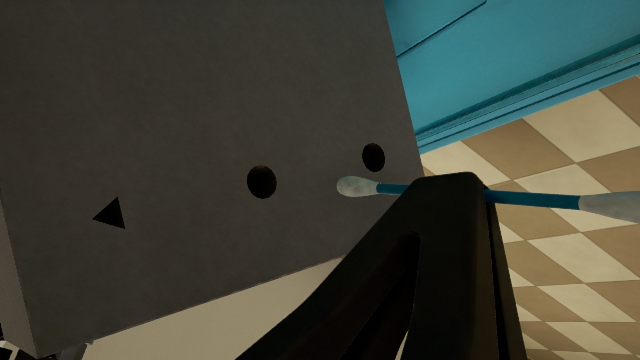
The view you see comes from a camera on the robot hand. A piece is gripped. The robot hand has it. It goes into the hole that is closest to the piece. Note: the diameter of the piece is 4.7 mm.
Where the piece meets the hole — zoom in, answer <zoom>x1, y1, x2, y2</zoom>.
<zoom>210, 30, 460, 280</zoom>
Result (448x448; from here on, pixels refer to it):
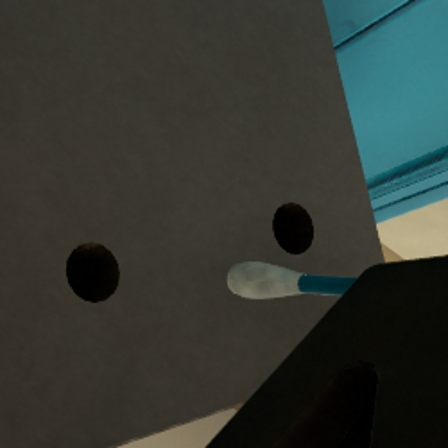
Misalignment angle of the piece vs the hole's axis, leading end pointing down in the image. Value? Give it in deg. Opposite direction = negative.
-10
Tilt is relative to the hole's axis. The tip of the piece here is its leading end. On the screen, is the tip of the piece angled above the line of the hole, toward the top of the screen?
Yes
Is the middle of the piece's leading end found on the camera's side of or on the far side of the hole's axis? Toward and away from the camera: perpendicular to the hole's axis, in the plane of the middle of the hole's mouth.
far side
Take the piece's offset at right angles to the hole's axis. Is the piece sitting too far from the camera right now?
Yes
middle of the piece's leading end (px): (232, 278)
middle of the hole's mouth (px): (93, 272)
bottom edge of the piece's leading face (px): (234, 293)
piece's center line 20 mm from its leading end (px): (336, 286)
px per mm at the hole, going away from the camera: 5.8
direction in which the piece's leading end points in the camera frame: [-0.58, -0.04, 0.81]
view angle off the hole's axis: 30°
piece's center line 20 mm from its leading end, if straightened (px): (332, 256)
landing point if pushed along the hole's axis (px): (129, 301)
